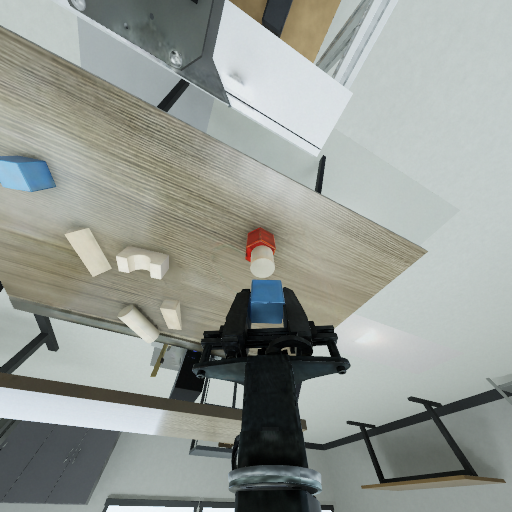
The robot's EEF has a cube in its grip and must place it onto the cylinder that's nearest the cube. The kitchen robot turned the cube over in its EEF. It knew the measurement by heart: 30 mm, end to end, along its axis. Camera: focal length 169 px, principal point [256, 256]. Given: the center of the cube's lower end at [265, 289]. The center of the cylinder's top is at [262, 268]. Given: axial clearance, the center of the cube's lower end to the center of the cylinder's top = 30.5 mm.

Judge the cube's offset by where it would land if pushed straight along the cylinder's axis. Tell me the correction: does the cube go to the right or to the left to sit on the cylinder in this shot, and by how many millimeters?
To the left, 2.4 millimeters
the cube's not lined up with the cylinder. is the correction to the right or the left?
to the left
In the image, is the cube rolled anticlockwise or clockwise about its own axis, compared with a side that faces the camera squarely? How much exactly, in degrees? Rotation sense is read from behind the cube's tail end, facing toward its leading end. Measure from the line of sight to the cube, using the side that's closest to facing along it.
clockwise, 5 deg
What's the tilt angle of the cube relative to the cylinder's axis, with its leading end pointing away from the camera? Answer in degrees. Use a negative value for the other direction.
1
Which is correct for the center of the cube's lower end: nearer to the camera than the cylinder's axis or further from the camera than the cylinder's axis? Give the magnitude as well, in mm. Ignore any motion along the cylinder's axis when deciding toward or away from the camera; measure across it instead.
further, 4.3 mm
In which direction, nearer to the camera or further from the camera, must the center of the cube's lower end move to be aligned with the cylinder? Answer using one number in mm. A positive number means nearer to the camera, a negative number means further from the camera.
4.3
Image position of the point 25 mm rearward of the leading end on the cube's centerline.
[266, 309]
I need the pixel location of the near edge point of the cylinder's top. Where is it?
[262, 258]
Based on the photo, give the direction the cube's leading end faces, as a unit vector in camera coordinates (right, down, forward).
[0.02, -0.54, 0.84]
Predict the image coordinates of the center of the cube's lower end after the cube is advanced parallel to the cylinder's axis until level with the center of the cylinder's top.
[264, 271]
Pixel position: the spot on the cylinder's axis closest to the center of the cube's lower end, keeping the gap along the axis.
[263, 287]
